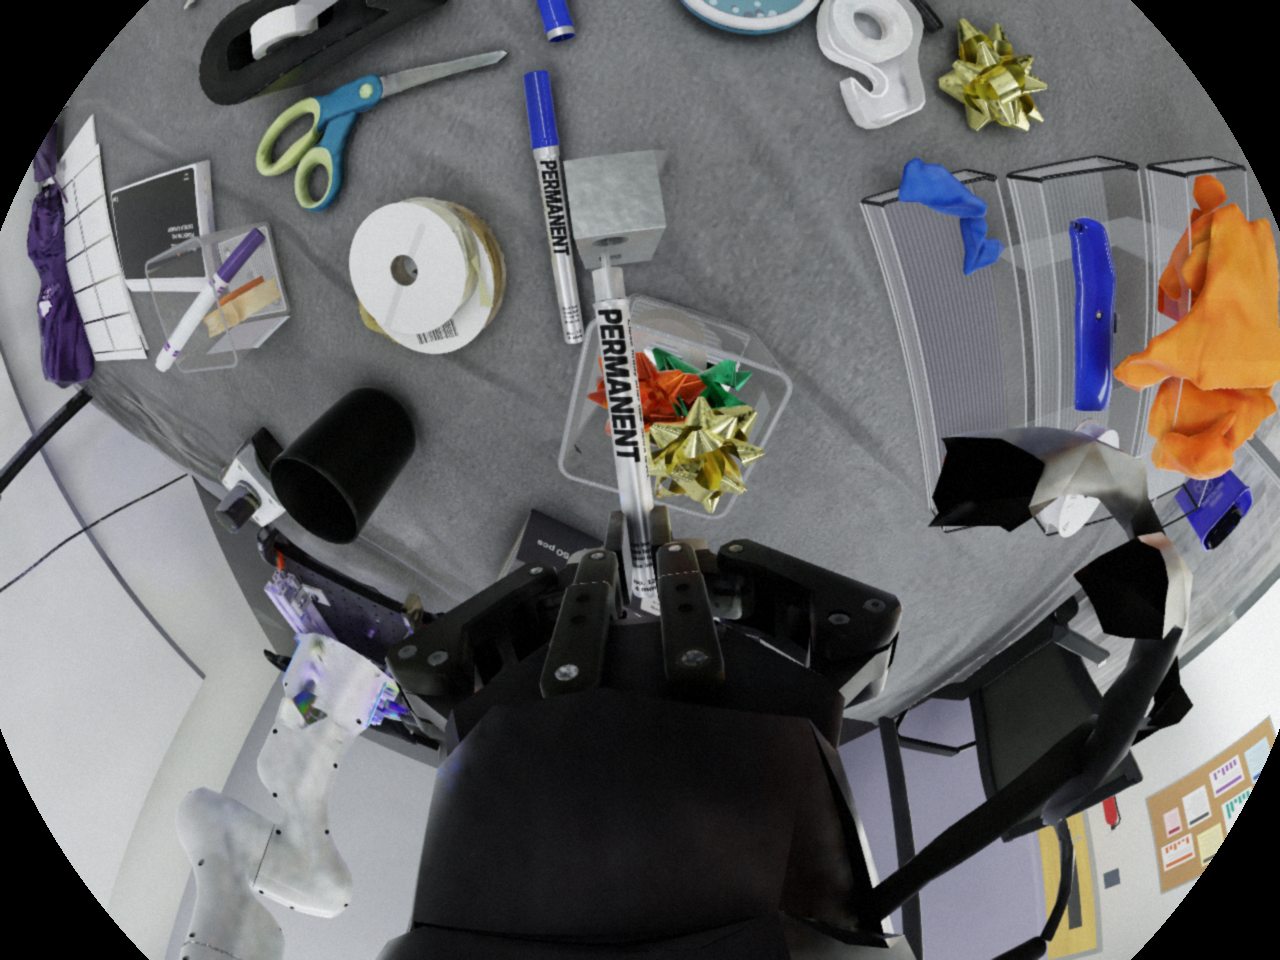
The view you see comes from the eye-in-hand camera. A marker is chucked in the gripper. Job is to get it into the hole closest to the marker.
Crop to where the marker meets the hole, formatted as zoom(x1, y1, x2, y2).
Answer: zoom(540, 210, 690, 360)
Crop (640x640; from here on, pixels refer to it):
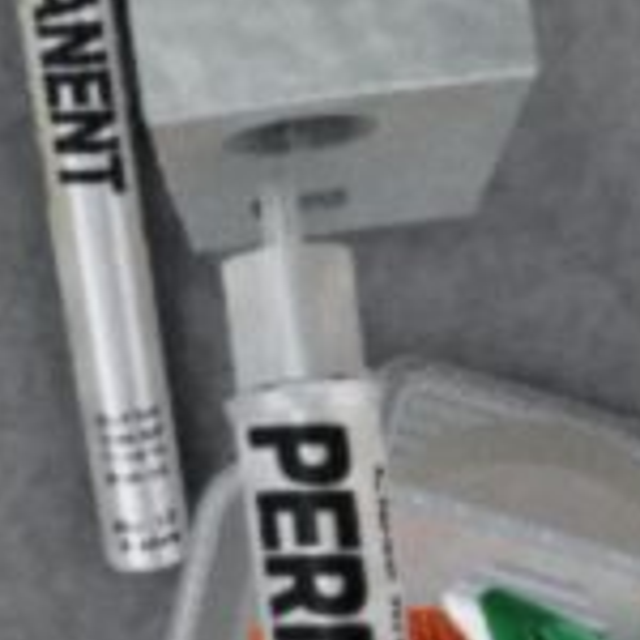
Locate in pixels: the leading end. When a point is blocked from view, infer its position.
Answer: x=275, y=170
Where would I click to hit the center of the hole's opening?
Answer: x=299, y=135
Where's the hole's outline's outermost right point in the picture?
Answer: x=380, y=124
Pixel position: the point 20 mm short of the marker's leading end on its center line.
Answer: x=302, y=384
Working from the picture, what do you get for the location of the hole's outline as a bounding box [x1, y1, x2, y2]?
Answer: [219, 114, 379, 155]
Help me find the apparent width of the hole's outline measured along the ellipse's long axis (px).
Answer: 161
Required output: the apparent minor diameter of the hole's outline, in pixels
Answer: 34
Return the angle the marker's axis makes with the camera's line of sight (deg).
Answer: 75
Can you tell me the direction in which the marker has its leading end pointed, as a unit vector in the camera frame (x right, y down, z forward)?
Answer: [-0.12, -0.97, -0.23]
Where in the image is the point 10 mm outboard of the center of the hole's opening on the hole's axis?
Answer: x=315, y=241
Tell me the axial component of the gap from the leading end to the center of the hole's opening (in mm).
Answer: 2.9
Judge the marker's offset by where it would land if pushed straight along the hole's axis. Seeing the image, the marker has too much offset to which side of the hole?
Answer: The left
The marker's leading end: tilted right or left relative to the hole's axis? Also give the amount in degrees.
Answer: 1 degree right
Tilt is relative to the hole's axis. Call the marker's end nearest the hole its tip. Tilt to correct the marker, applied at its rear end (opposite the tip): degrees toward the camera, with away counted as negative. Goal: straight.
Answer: -3°
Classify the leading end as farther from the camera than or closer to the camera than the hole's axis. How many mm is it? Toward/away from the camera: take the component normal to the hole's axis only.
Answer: 0.2 mm closer
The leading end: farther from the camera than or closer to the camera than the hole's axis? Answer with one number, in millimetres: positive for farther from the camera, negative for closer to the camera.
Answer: -0.2
